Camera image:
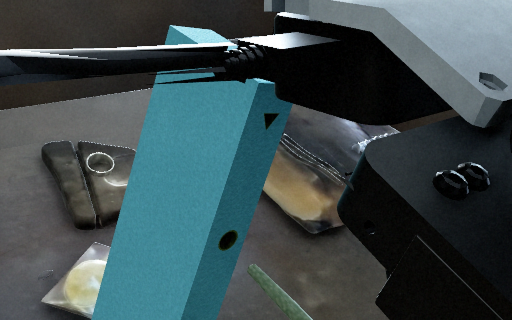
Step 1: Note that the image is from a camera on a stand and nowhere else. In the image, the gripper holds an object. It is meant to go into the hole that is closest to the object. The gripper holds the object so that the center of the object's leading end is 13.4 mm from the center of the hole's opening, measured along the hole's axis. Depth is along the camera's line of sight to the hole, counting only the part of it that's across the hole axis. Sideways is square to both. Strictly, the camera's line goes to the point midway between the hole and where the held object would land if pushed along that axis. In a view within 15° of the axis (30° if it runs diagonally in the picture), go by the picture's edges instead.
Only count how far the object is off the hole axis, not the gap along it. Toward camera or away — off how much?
1.3 mm away from the camera.
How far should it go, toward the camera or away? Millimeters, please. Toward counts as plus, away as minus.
+1.3 mm
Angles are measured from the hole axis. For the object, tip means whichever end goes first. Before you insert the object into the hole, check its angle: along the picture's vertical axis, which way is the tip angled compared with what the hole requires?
Up
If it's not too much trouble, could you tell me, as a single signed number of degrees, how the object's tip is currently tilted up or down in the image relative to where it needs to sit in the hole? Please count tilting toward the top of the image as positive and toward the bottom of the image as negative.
+3°
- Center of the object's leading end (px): (250, 267)
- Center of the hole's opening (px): (228, 240)
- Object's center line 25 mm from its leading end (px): (297, 315)
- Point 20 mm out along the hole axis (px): (264, 273)
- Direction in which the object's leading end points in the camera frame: [-0.61, -0.52, 0.60]
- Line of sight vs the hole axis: 55 degrees
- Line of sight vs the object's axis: 59 degrees
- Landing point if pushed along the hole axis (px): (226, 245)
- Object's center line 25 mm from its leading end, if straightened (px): (299, 312)
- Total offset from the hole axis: 2.1 mm
